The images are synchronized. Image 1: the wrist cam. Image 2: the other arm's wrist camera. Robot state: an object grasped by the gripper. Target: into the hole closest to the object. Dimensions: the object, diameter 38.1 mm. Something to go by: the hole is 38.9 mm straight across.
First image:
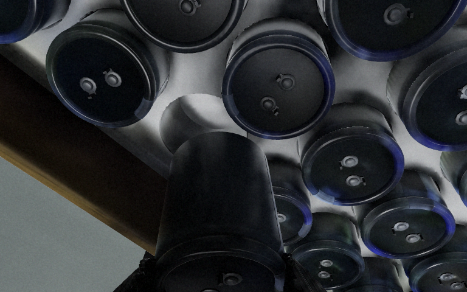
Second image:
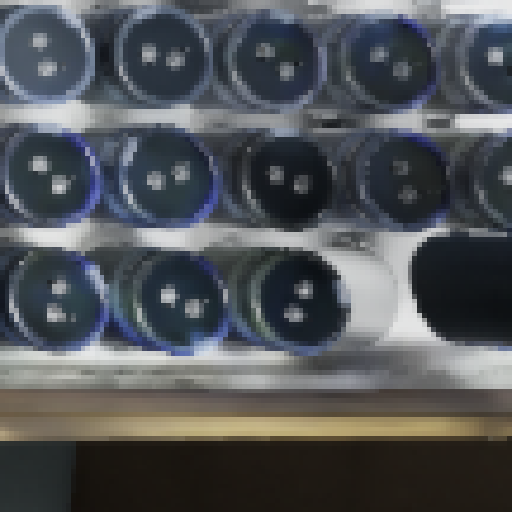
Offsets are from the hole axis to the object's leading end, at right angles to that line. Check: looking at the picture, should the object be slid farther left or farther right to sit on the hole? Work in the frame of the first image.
Farther left
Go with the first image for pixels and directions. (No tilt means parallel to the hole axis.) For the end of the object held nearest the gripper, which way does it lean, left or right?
right
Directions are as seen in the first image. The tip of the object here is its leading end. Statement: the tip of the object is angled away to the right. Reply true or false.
false
